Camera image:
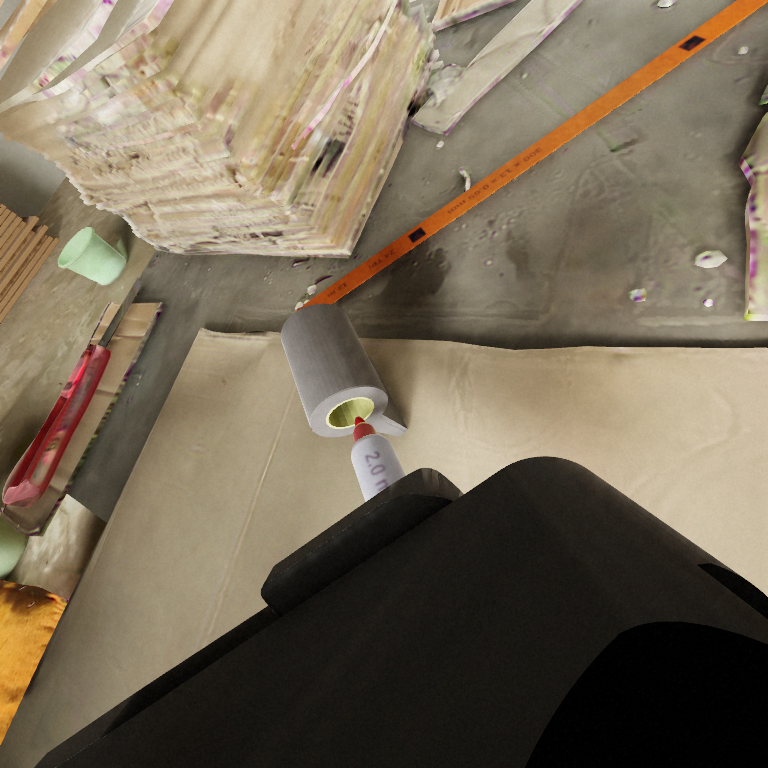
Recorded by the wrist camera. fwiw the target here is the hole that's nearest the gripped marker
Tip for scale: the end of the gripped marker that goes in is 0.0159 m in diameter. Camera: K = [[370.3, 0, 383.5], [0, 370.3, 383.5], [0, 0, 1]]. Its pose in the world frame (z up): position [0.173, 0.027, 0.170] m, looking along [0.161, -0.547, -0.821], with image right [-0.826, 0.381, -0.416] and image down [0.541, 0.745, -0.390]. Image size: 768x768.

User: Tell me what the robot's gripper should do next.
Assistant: Tilt the gripped marker's rear end 15 degrees away from the camera, pivoting on its leading end. Move the gripped marker 2.0 mm left and 4.8 mm toward the camera. Then slide it straight in.

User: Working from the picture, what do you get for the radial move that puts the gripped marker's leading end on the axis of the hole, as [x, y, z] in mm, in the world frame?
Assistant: [0.4, 0.0, 5.2]

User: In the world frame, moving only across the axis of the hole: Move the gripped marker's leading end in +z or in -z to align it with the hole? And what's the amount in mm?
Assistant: +z, 5.2 mm

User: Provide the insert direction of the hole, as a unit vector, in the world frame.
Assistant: [0.00, -1.00, 0.00]

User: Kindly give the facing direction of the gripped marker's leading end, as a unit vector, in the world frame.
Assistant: [0.06, -0.97, -0.25]
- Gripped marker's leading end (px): (357, 417)
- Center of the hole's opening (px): (350, 413)
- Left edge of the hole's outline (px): (329, 422)
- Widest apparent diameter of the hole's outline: 46 px
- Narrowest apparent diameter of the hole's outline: 24 px
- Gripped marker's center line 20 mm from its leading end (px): (371, 453)
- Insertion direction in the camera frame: [-0.38, -0.75, 0.55]
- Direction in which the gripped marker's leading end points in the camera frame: [-0.32, -0.59, 0.74]
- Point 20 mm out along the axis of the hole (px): (368, 455)

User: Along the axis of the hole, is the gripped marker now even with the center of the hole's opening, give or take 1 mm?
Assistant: Yes
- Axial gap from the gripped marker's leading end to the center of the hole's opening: 0.3 mm
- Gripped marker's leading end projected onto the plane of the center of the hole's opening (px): (357, 417)
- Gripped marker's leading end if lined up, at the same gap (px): (350, 414)
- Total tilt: 15 degrees
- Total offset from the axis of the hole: 5.2 mm
